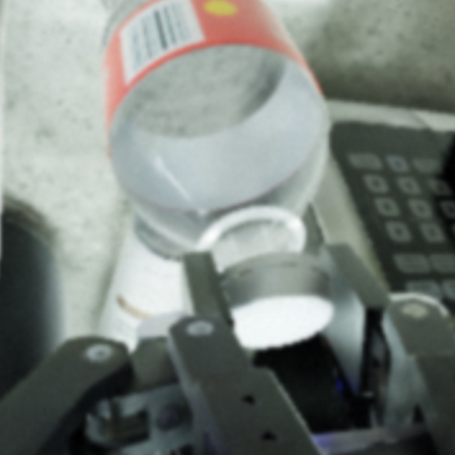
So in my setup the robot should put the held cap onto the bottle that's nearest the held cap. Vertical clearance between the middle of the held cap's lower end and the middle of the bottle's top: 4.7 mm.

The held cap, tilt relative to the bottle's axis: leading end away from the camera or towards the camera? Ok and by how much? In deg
6 deg towards
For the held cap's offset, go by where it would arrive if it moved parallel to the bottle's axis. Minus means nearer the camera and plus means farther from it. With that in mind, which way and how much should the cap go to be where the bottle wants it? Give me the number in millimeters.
+4.5 mm
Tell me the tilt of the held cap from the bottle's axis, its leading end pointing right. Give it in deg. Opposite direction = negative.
6
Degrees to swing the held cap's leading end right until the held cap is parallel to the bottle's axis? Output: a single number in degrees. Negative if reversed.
-6
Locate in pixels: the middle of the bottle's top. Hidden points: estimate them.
[260, 278]
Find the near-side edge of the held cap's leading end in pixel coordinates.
[259, 252]
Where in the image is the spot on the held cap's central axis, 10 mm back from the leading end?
[275, 319]
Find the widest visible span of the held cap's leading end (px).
119
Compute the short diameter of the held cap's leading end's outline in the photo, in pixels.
55
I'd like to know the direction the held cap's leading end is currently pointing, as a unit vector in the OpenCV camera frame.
[-0.06, -0.83, 0.55]
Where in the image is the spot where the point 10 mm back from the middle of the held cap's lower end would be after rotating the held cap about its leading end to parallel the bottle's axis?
[279, 316]
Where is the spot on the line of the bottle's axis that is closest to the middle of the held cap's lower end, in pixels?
[264, 293]
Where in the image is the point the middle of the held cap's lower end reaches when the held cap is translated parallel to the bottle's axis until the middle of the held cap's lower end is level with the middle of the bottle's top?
[264, 266]
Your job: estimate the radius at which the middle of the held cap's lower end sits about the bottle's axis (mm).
4.8
